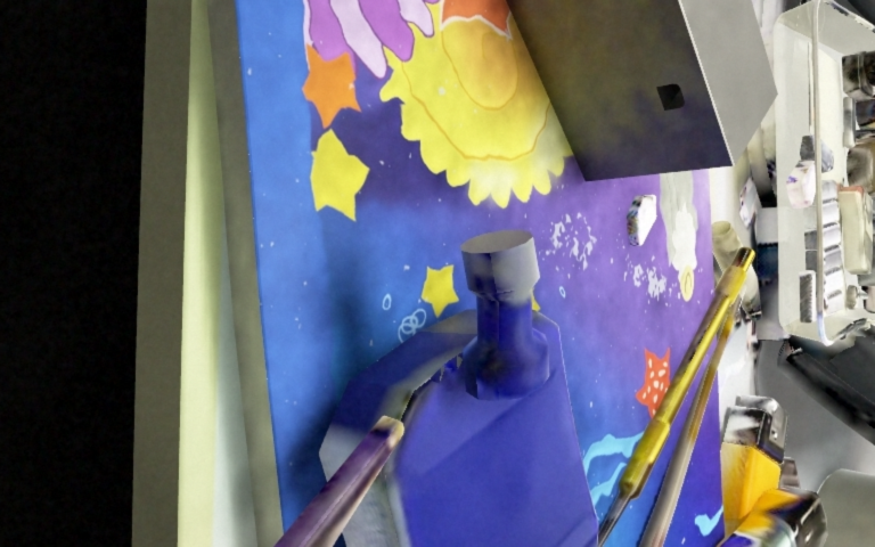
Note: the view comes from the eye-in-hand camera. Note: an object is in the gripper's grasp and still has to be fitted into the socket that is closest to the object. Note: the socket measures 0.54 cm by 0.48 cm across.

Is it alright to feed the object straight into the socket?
Not yet. Swing the object's tail end 2 deg to the left, pivoting on its leading end. Roll it 16 deg anticlockwise, as seen from its tail end. Shift the object 3 mm to the right and 5 mm nearer to the camera. Then push it straight in.

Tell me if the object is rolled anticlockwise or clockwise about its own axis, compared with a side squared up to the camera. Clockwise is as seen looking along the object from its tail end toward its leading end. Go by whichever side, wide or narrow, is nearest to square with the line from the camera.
anticlockwise
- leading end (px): x=397, y=421
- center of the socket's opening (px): x=671, y=96
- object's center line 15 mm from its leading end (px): x=334, y=509
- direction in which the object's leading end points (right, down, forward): [0.51, -0.64, 0.57]
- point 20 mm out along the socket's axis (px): x=630, y=151
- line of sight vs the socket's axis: 36 deg
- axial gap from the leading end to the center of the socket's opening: 88 mm
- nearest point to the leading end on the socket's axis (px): x=424, y=425
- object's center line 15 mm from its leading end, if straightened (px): x=330, y=507
